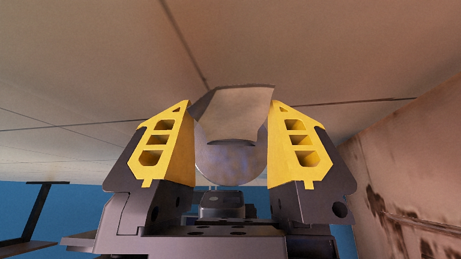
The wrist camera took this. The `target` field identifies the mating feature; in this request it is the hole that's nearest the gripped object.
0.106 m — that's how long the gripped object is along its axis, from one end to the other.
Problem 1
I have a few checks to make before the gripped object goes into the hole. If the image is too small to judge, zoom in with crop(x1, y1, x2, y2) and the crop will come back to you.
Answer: crop(180, 60, 280, 160)
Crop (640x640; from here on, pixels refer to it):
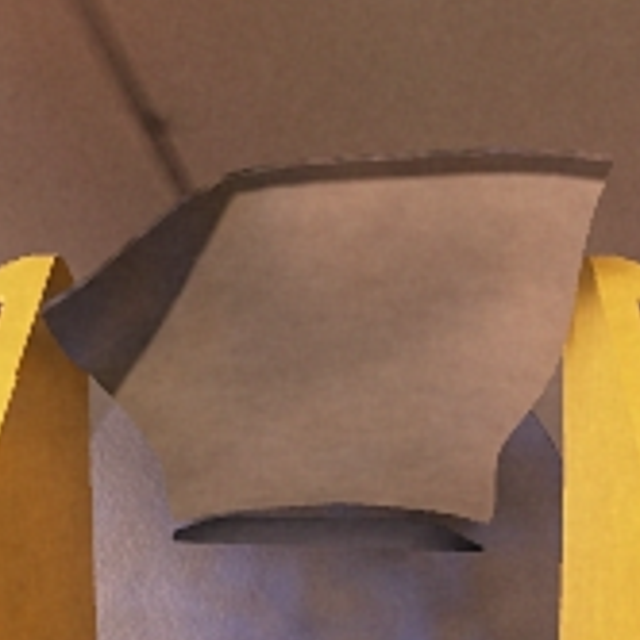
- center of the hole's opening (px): (329, 531)
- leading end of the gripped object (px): (331, 512)
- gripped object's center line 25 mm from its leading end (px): (332, 466)
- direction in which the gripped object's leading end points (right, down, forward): [0.00, 0.35, 0.94]
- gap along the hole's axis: 4.7 mm
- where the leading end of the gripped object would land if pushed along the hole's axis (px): (328, 519)
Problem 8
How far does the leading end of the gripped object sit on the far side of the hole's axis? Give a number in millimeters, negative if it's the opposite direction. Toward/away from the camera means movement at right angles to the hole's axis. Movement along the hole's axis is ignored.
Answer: 2.2
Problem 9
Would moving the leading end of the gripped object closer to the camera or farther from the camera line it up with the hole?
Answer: closer
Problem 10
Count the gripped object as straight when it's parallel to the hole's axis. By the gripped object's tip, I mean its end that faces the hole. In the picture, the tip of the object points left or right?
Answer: right
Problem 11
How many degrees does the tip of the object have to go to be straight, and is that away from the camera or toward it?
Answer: 2°, toward the camera
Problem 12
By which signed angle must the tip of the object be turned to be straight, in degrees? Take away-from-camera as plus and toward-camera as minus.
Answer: -2°
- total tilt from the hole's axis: 5°
